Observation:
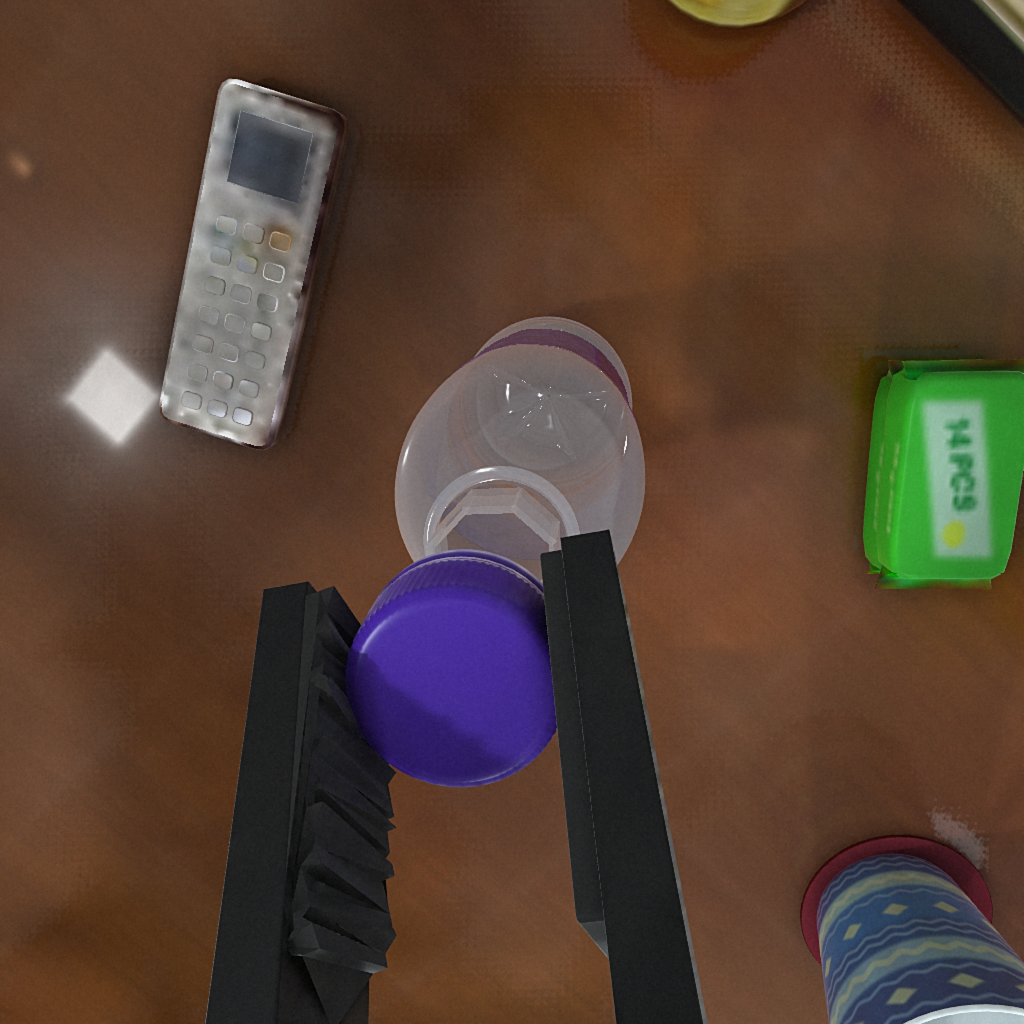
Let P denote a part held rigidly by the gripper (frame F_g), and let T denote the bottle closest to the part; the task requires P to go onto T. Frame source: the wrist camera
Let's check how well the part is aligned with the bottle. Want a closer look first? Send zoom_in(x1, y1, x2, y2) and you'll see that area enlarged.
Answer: zoom_in(300, 430, 650, 780)
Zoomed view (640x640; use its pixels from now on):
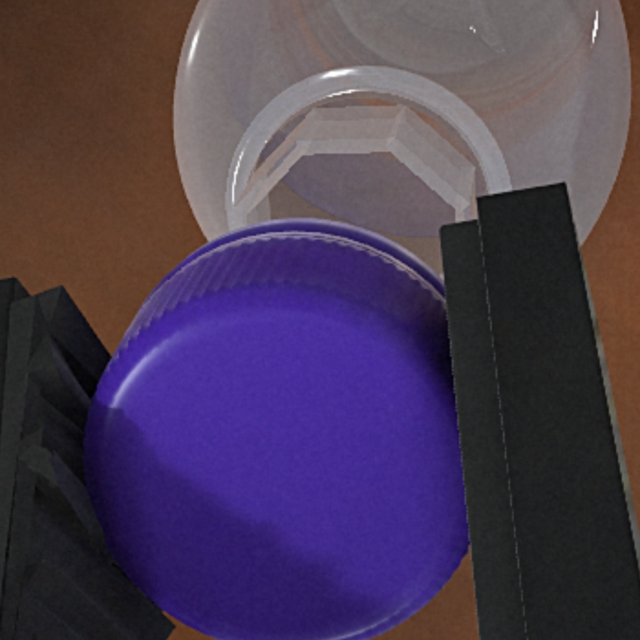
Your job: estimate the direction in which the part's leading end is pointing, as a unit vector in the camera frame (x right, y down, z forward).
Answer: [0.07, -0.28, 0.96]
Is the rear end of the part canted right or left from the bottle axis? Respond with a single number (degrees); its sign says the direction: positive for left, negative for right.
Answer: -1
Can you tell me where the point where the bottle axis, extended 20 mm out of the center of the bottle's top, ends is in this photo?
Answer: [328, 330]
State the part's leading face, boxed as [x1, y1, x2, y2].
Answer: [127, 216, 488, 550]
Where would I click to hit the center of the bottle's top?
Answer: [352, 254]
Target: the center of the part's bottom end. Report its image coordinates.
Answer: [307, 388]
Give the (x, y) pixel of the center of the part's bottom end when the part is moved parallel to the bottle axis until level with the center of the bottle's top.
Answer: [344, 275]
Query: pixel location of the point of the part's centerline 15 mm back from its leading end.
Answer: [282, 473]
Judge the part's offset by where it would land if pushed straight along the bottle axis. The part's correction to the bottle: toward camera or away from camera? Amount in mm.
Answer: Toward camera, 2 mm.
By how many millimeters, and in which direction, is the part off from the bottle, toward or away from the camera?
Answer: 2 mm away from the camera
